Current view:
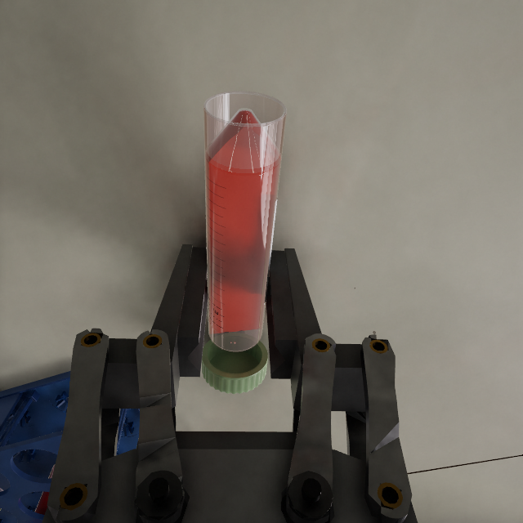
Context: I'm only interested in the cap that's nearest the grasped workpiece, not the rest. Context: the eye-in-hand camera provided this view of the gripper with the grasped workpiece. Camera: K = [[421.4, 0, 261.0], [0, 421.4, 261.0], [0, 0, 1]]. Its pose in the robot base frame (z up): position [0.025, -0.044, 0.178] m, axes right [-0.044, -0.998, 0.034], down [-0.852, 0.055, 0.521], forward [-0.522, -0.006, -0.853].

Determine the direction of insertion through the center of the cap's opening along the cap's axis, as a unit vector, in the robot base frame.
[-0.99, 0.11, 0.02]
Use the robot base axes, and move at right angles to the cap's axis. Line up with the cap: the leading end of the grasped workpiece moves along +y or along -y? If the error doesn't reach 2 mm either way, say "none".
none
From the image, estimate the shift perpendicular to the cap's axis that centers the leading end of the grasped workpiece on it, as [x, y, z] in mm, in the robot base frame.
[0.1, -0.2, 4.0]
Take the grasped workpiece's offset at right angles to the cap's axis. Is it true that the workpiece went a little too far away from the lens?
Yes
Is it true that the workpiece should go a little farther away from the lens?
No
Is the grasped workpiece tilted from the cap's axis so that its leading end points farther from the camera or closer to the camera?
Farther
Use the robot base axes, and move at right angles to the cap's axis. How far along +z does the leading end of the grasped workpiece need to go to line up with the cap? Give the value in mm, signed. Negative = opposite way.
4
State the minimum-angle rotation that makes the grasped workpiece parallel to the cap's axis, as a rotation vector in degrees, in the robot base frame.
[1, 12, 0]
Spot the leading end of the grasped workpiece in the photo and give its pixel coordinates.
[235, 330]
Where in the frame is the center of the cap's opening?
[234, 353]
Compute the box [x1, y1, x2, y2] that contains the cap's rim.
[207, 336, 261, 373]
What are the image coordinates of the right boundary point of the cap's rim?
[262, 354]
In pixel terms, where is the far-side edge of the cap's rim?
[235, 335]
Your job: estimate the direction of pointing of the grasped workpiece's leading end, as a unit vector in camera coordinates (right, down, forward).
[-0.07, 0.73, 0.67]
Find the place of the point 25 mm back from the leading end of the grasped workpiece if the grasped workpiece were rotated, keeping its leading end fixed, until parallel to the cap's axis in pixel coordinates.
[237, 289]
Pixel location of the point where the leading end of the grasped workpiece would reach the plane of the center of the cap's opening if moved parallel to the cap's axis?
[234, 348]
